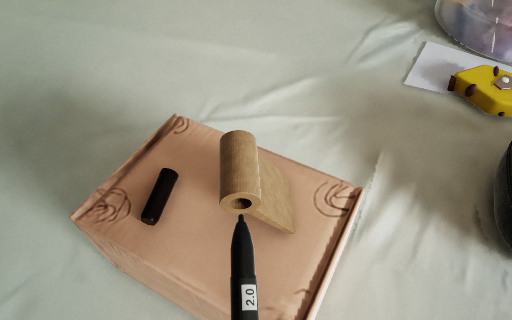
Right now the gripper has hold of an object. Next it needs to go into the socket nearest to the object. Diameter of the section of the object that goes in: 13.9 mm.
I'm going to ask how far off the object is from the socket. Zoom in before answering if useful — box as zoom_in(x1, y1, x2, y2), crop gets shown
zoom_in(170, 150, 310, 290)
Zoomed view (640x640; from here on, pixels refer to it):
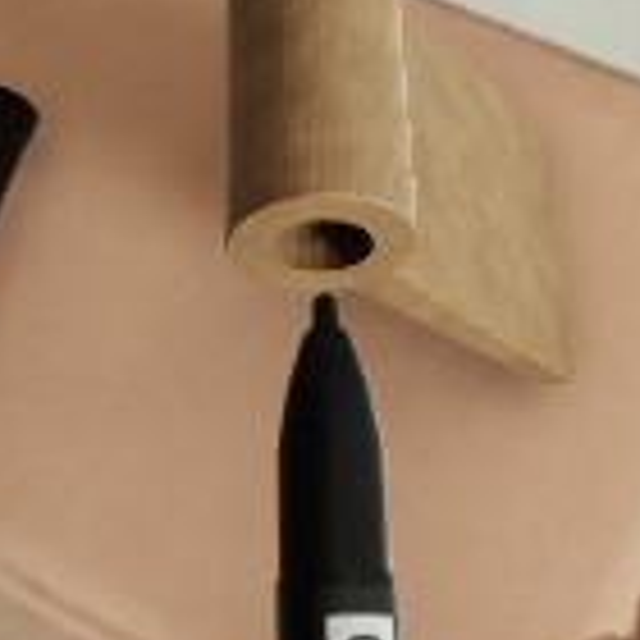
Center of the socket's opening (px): [322, 246]
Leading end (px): [324, 289]
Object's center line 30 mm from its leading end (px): [332, 516]
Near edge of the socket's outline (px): [321, 219]
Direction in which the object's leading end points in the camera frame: [-0.06, -0.88, 0.48]
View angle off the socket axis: 60.4°
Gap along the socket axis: 11.0 mm
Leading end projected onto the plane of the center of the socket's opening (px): [321, 218]

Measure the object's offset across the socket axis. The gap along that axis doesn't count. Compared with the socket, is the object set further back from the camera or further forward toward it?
Further forward

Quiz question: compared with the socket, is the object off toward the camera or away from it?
Toward it

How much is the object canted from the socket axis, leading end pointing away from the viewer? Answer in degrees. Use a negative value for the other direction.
-8.3

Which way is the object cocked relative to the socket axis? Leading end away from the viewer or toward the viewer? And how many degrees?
Toward, 8.3°
